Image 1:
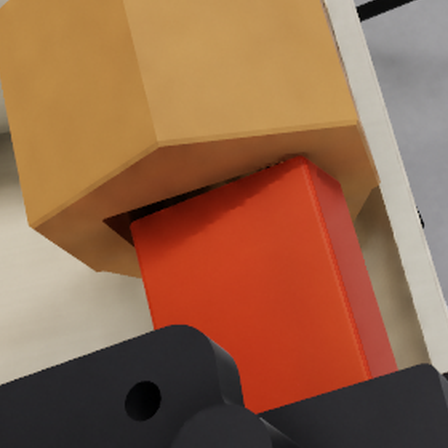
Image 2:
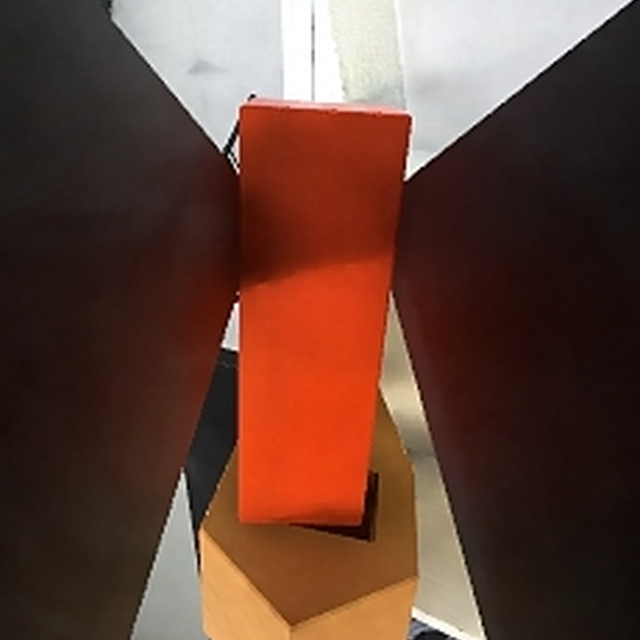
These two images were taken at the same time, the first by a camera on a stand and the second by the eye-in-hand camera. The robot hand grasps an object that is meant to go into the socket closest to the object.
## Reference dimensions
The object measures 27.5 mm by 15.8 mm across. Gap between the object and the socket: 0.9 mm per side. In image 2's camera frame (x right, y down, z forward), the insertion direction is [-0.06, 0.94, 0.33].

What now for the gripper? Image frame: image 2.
Turn the object 11 deg clockwise, as seen from its back end. Move the object 3.7 mm right and 0.7 mm to the far side. Then push it straight in.

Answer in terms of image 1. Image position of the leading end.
[234, 200]

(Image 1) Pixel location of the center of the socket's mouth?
[212, 206]

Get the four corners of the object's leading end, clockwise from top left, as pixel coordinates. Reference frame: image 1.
[127, 222], [302, 152], [340, 179], [175, 242]

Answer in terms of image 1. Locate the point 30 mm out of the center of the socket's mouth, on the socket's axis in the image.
[264, 406]

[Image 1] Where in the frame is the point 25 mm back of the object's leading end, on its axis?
[279, 367]

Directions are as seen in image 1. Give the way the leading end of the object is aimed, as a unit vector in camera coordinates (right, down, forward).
[-0.20, -0.91, 0.36]

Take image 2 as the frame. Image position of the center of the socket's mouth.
[316, 492]

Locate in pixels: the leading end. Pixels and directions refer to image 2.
[301, 492]

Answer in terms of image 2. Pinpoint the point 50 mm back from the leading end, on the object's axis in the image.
[312, 309]

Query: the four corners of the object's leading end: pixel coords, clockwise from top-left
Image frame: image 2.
[248, 462], [355, 465], [362, 526], [238, 524]

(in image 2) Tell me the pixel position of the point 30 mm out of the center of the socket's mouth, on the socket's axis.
[324, 392]

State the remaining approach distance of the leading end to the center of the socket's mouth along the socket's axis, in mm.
0.6 mm

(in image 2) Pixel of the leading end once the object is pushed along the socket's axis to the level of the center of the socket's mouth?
[301, 494]

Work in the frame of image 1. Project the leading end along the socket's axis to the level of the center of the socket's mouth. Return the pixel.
[233, 197]
